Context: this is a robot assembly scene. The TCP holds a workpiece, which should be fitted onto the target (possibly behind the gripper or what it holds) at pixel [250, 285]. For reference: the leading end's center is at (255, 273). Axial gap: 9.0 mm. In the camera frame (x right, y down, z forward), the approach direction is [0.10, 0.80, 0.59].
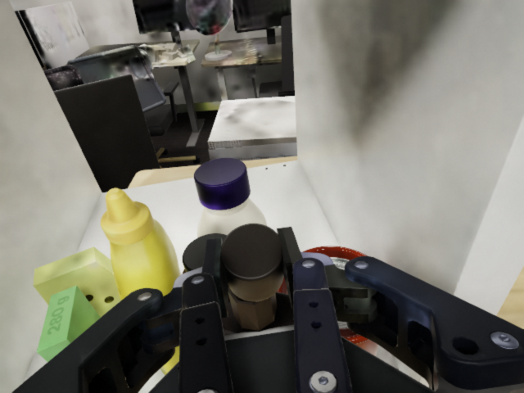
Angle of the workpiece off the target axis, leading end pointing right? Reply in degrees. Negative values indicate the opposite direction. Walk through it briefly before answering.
Leading end at (255, 273)
20 mm back along its center line: (252, 255)
If it were straight, that would be at (250, 245)
The difference has a component of 0.2 px right
At about 2.09 px/mm, that's 0.2 / 2.09 = 0.1 mm
Its top leans asin(0.1 / 20) = 0° that way
Final answer: 0
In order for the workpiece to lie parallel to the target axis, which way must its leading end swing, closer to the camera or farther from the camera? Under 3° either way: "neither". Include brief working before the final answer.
If it were straight, the workpiece would be seen about 41° from end-on
It's seen about 25° from end-on
Its top leans 41 - 25 = 16° closer to the camera, so its leading end points farther from the camera
Final answer: closer
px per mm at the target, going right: 1.9
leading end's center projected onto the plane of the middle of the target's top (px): (257, 284)
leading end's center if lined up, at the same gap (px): (248, 274)
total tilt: 16°
